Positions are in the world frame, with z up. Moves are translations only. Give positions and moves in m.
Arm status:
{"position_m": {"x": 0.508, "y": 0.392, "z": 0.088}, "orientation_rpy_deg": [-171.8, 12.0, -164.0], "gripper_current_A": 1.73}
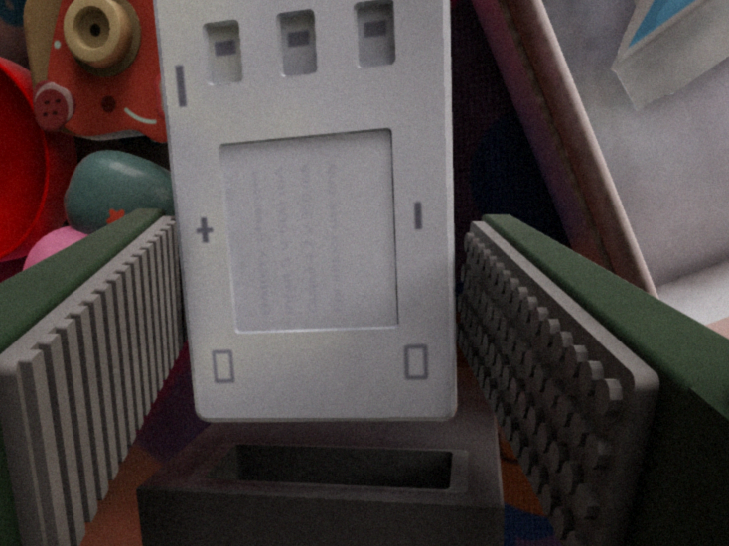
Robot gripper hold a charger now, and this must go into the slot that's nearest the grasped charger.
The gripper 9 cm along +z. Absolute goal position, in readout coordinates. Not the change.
{"x": 0.508, "y": 0.392, "z": 0.178}

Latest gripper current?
1.73 A
